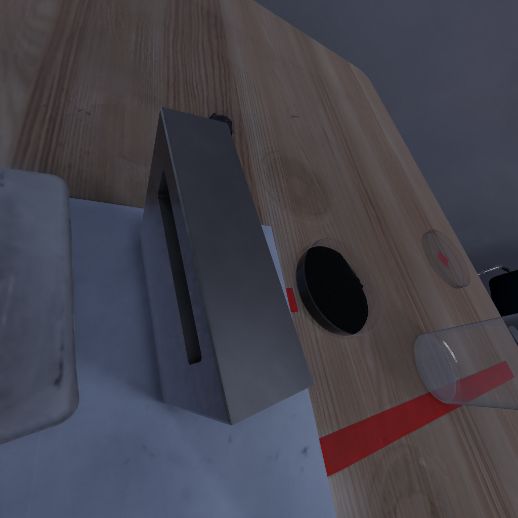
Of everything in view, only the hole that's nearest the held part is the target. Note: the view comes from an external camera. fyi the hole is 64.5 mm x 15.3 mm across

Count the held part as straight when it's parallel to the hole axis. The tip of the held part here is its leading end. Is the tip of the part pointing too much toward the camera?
No

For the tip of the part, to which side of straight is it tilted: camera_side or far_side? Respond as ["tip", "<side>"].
["tip", "far_side"]

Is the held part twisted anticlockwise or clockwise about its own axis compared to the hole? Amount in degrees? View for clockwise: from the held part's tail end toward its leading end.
0°

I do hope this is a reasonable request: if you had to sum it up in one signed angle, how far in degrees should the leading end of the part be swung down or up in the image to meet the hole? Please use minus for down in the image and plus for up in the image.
+2°

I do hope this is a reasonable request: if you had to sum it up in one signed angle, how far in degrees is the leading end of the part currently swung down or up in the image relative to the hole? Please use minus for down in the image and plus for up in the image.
-2°
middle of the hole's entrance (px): (175, 260)
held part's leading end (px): (74, 285)
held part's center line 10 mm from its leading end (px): (21, 289)
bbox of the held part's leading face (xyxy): [70, 176, 80, 415]
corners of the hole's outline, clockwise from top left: (163, 166), (202, 361), (188, 365), (157, 194)
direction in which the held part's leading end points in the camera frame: [0.79, -0.03, 0.61]
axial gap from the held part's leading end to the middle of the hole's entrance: 27 mm
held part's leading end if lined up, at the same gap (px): (74, 268)
